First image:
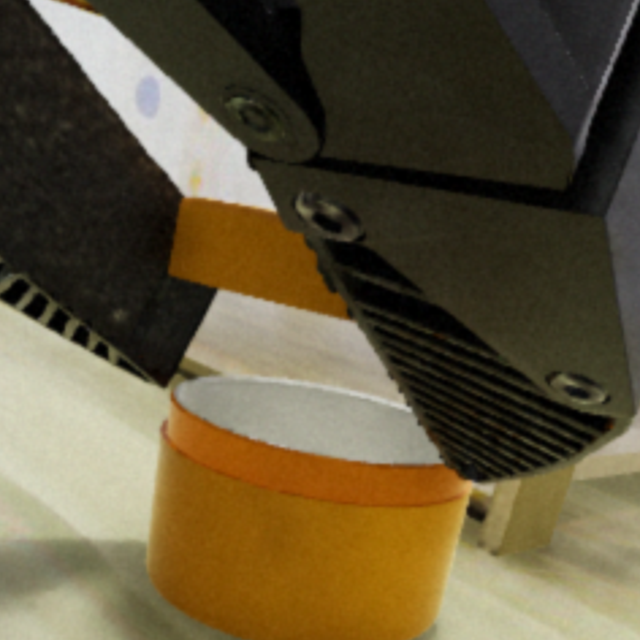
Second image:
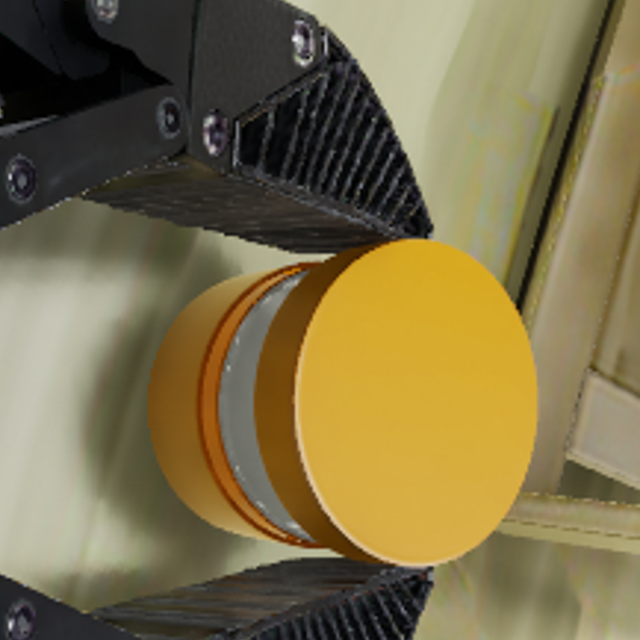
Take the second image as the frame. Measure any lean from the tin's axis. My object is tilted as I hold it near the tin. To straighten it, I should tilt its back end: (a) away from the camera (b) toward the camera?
b
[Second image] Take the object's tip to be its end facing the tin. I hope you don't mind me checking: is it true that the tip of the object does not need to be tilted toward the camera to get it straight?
Yes
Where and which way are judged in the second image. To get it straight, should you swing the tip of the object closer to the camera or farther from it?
farther
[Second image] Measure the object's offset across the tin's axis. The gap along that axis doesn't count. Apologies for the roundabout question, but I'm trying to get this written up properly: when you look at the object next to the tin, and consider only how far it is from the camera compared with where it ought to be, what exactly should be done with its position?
Move it farther from the camera
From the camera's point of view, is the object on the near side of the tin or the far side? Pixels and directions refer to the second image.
The near side.
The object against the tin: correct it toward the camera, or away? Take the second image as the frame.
away
